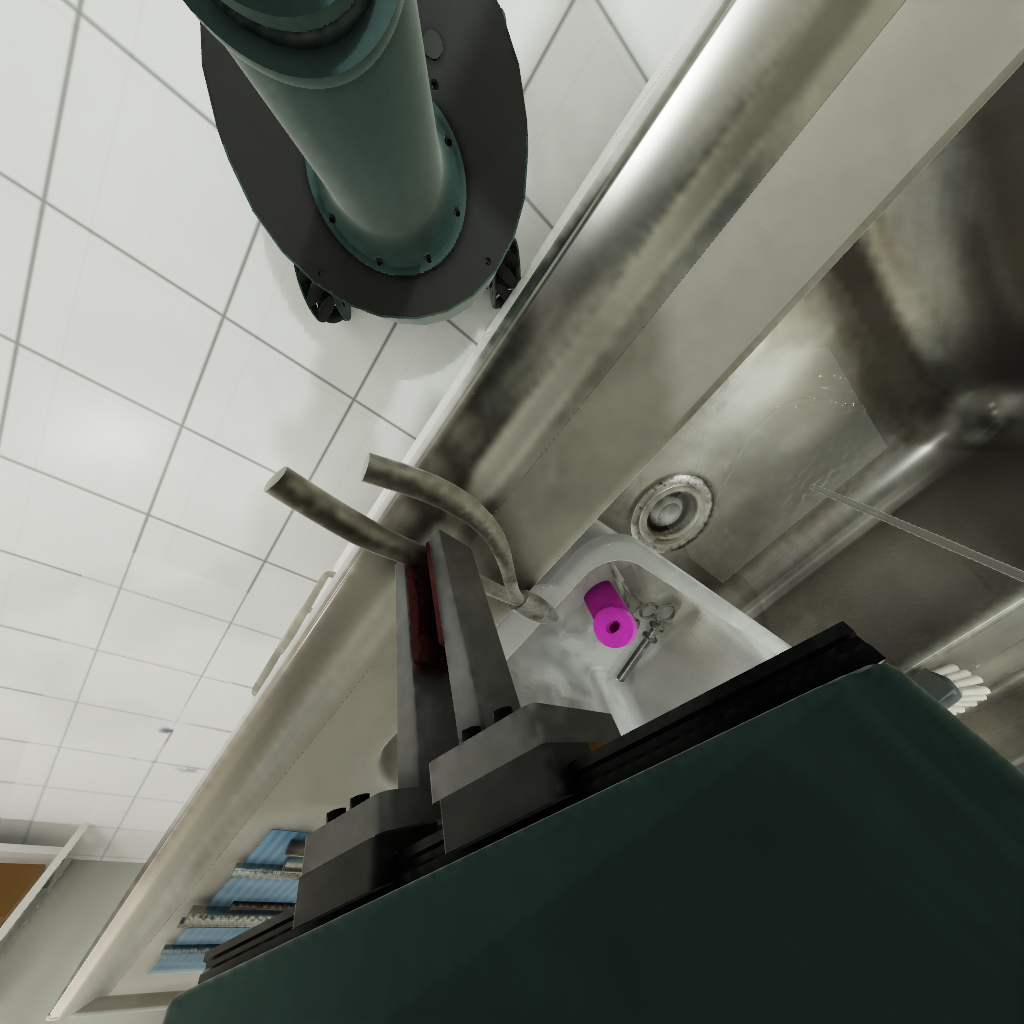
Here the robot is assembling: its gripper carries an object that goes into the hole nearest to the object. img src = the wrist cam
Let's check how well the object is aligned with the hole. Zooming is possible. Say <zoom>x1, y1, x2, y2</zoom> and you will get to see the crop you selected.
<zoom>500, 550, 650, 700</zoom>
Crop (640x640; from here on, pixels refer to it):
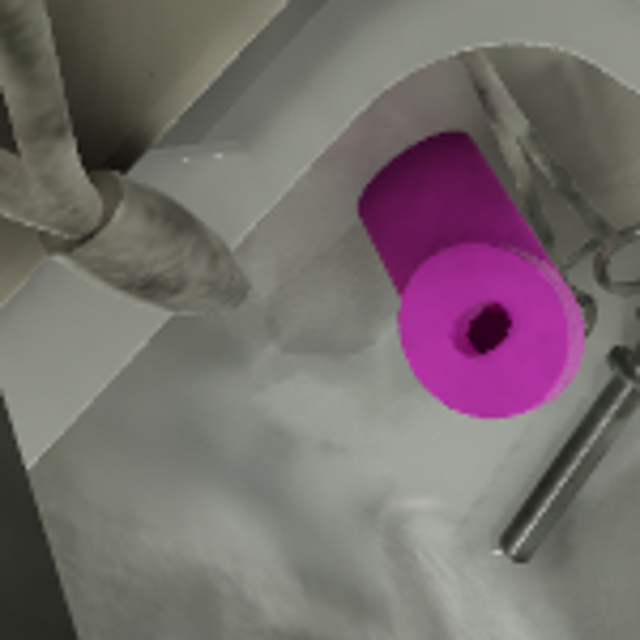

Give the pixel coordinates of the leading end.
(228, 293)

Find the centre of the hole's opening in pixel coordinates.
(480, 328)

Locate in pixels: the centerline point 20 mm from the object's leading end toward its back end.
(146, 249)

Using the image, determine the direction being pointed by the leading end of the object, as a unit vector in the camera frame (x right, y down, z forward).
[0.58, 0.49, 0.65]

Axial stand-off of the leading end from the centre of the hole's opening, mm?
Unclear from nearly end-on: about 136 to 169 mm. A look from the side would settle it.

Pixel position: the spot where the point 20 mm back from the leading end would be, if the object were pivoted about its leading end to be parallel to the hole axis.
(164, 292)

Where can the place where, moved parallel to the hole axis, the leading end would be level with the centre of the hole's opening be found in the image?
(475, 299)

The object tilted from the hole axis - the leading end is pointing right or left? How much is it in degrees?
7° right

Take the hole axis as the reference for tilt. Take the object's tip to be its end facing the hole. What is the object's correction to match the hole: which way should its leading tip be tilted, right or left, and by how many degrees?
Left, 7 degrees

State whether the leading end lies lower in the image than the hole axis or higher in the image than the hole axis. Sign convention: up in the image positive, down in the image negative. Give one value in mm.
6.0

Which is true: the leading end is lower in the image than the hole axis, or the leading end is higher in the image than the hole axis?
Higher

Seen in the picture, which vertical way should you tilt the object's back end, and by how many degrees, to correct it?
Down, 14°

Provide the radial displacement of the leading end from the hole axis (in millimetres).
6.0
